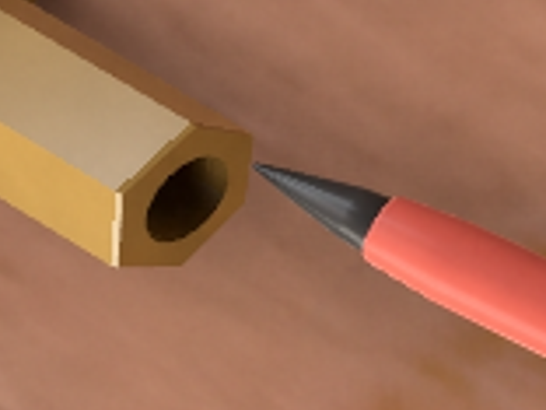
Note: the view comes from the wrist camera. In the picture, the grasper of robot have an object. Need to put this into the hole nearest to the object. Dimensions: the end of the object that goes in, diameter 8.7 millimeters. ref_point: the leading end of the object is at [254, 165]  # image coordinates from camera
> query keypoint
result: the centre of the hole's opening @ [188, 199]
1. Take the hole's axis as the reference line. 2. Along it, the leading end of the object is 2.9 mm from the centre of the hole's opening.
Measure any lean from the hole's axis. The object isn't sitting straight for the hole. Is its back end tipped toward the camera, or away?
Away
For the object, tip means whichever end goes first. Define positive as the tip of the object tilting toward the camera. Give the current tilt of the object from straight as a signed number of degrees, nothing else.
10.8
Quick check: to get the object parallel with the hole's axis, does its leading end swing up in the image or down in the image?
up
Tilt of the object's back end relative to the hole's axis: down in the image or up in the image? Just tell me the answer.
up
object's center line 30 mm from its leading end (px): [529, 298]
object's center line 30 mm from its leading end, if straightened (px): [506, 314]
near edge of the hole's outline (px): [161, 184]
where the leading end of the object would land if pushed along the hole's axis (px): [230, 151]
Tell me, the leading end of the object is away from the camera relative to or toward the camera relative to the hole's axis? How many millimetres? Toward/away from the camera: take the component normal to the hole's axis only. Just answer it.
away, 0.5 mm
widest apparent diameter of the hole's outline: 105 px
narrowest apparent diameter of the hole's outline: 58 px
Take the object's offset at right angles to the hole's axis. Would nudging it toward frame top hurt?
Yes
